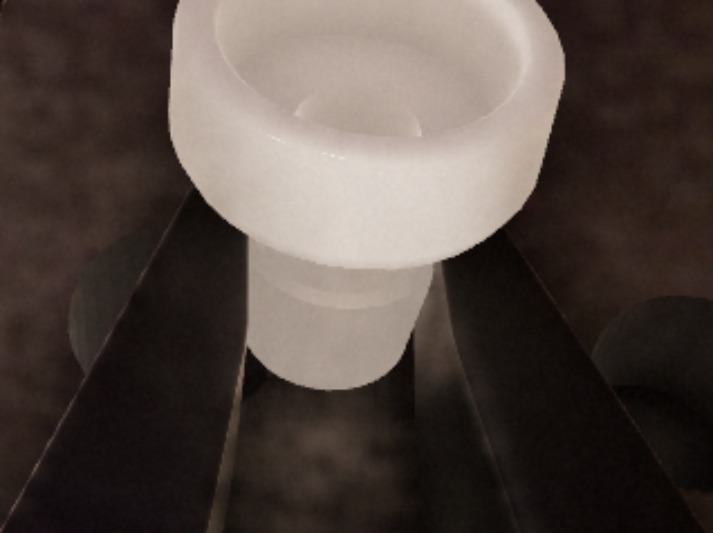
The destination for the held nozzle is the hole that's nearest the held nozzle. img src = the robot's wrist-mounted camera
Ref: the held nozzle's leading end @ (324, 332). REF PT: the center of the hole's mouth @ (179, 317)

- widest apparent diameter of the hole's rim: 222 px
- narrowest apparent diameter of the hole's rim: 195 px
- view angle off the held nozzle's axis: 42.5 degrees
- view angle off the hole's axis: 26.9 degrees
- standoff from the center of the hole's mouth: 2.8 mm
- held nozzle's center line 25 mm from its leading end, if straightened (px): (360, 150)
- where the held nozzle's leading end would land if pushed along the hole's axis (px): (320, 349)

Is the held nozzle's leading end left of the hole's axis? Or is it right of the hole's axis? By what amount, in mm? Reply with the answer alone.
right, 10.8 mm

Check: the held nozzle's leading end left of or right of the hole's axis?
right

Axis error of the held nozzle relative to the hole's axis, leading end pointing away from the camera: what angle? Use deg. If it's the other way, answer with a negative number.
-15.5

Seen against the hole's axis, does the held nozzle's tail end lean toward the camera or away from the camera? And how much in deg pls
away, 15.5 degrees

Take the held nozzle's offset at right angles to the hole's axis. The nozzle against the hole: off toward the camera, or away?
toward the camera

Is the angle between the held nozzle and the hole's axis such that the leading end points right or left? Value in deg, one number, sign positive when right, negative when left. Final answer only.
-0.1
